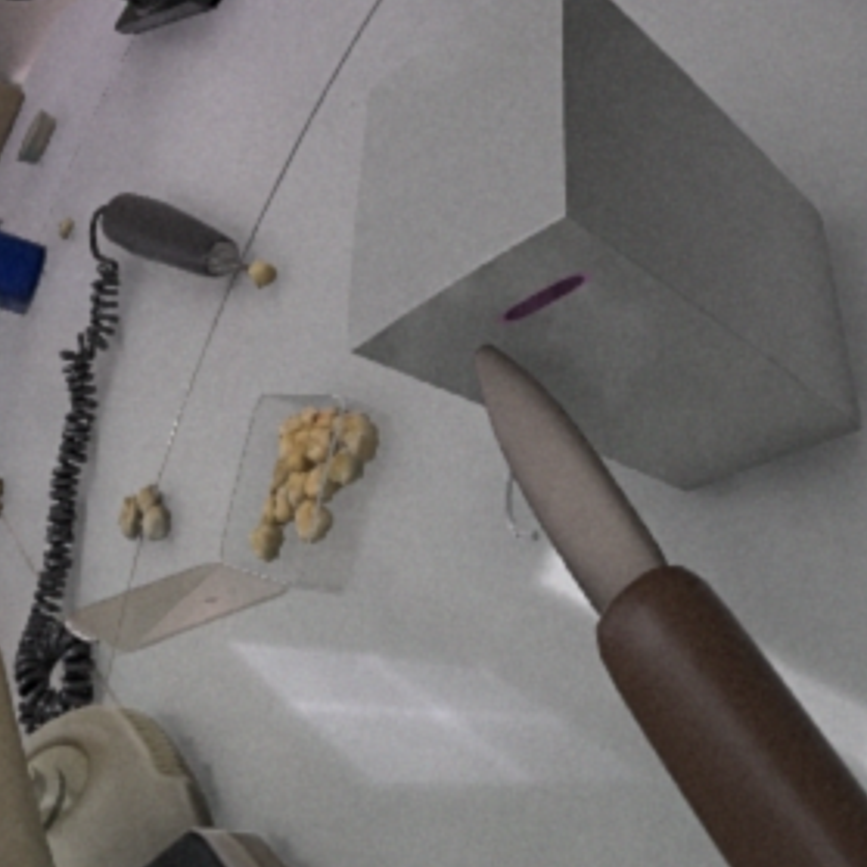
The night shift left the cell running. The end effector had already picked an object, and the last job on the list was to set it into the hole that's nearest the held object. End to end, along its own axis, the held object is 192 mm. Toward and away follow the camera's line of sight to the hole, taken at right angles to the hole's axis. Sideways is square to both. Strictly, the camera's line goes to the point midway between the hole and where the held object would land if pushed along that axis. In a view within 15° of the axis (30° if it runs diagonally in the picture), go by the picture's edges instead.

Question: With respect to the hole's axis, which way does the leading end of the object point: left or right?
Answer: left

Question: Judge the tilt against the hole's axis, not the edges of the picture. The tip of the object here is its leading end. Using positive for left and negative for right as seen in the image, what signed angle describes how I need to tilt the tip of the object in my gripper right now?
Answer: -24°

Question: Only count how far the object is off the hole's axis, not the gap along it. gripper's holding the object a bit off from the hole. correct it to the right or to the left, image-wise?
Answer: to the right

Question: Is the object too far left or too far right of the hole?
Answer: left

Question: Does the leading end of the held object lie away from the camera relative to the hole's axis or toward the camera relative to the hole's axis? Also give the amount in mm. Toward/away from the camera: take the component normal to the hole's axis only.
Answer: away, 5 mm

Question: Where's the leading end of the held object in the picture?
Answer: (479, 349)

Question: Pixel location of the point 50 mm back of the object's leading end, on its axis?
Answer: (669, 644)

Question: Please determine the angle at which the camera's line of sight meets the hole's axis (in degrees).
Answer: 56°

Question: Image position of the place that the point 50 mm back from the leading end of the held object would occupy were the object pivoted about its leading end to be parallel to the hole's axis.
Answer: (506, 713)
